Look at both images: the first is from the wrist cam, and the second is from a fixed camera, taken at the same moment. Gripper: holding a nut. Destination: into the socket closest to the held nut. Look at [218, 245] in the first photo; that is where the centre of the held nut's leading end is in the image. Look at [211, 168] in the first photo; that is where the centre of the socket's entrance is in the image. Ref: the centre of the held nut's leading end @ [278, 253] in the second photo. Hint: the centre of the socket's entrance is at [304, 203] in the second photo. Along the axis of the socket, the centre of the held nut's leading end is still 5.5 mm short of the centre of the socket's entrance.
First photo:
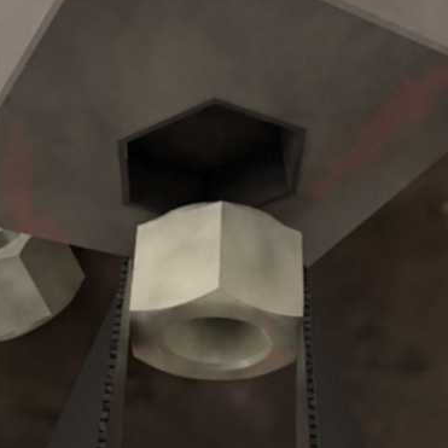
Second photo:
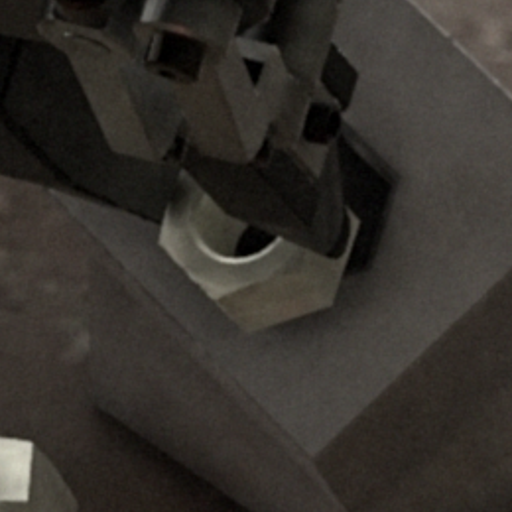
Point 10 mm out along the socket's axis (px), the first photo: [220, 237]
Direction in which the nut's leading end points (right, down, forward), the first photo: [0.01, -0.82, 0.58]
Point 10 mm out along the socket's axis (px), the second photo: [288, 176]
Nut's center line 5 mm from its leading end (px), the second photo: [265, 238]
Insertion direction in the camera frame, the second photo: [0.19, 0.38, 0.90]
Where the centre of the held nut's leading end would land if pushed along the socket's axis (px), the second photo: [288, 268]
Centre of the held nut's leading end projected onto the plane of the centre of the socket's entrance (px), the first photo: [214, 209]
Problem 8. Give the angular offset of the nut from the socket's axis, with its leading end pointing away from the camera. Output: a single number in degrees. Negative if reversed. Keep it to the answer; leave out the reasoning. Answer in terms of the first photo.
2
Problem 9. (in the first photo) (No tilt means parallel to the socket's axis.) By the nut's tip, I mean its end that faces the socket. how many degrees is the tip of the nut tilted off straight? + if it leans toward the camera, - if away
-2°
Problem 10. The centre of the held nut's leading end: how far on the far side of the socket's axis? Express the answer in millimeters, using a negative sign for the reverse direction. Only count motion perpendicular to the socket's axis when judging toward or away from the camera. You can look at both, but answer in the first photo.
8.7
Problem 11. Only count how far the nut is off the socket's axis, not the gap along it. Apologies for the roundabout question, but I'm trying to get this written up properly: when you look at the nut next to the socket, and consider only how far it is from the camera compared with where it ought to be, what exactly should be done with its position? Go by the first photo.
Move it closer to the camera
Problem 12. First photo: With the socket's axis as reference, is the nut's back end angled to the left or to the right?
Left
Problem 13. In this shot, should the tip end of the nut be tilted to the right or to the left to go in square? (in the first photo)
It should be tilted to the left.
